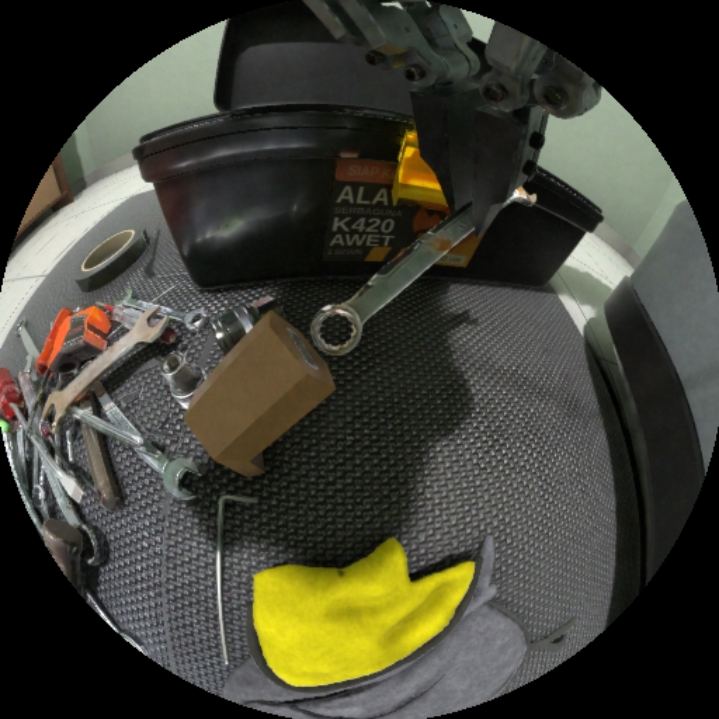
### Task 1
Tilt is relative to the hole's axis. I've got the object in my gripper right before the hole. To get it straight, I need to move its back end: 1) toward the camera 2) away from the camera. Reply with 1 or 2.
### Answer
1

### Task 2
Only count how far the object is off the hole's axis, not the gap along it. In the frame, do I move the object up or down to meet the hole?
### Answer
up

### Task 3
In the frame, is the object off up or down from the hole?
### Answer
down

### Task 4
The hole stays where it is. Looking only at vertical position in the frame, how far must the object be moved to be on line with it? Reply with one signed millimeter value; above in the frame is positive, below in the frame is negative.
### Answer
+2.7 mm
